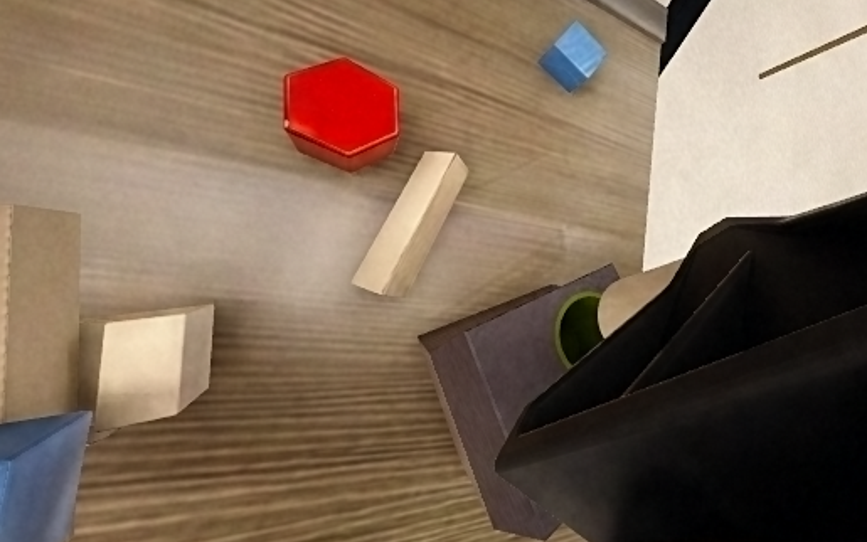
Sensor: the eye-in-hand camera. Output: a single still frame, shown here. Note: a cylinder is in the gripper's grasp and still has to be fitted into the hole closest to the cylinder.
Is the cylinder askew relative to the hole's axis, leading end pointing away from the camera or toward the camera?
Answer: away
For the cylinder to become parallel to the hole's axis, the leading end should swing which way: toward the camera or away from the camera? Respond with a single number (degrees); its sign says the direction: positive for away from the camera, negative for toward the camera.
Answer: -9.8
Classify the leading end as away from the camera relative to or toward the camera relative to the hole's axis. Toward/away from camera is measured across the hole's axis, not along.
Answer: away
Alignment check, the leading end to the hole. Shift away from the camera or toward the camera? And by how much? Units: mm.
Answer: toward, 4 mm
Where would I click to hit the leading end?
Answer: [629, 314]
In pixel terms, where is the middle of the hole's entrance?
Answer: [593, 333]
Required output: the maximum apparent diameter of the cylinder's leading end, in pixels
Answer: 75 px
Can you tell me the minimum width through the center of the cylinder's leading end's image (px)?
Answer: 61 px
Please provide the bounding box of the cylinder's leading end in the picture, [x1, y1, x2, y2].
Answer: [596, 278, 658, 353]
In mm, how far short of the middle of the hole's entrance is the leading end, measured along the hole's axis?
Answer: 22 mm
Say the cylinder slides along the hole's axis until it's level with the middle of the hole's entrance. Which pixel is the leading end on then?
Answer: [598, 327]
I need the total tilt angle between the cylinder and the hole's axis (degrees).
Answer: 11.4 degrees
